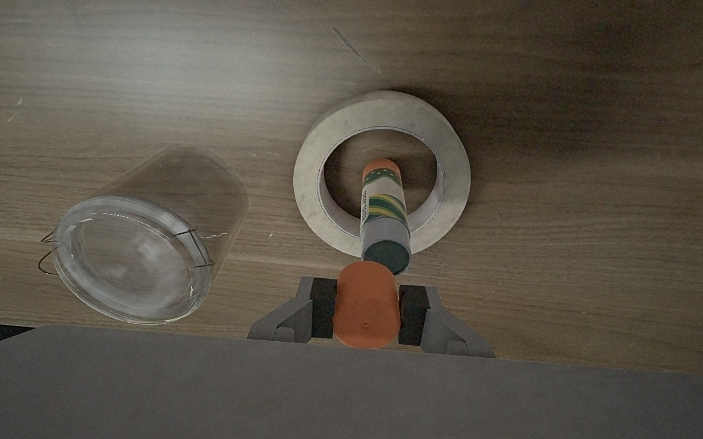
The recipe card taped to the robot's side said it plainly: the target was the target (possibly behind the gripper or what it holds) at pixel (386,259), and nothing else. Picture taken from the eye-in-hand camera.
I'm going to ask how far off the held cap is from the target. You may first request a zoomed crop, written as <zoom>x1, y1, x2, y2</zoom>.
<zoom>270, 210, 430, 370</zoom>
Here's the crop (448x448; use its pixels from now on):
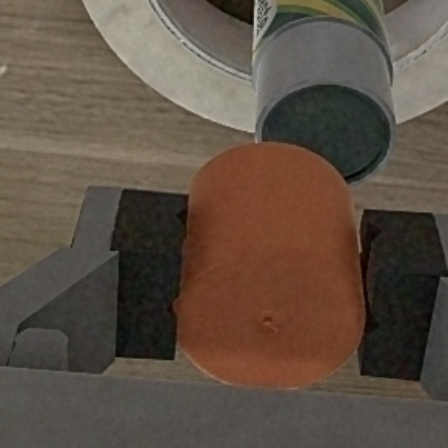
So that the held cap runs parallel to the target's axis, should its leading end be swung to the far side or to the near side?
Near side
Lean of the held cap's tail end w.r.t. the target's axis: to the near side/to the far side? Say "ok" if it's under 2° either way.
Near side
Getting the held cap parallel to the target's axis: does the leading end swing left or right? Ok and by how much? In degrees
1° right
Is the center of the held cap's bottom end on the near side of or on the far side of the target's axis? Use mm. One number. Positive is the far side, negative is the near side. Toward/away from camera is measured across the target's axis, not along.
-1
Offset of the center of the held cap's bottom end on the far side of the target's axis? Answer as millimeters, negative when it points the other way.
-1
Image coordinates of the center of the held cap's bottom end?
(268, 213)
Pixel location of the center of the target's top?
(325, 137)
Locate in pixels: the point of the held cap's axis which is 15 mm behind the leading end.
(267, 278)
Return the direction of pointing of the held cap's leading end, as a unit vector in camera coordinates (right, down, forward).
[0.04, -0.46, 0.89]
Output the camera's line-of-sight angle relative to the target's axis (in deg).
37
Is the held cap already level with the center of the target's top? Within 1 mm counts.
No
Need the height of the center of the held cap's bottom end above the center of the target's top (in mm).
20
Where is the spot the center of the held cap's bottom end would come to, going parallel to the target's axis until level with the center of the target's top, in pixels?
(269, 135)
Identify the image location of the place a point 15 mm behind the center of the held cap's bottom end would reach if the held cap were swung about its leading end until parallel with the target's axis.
(266, 283)
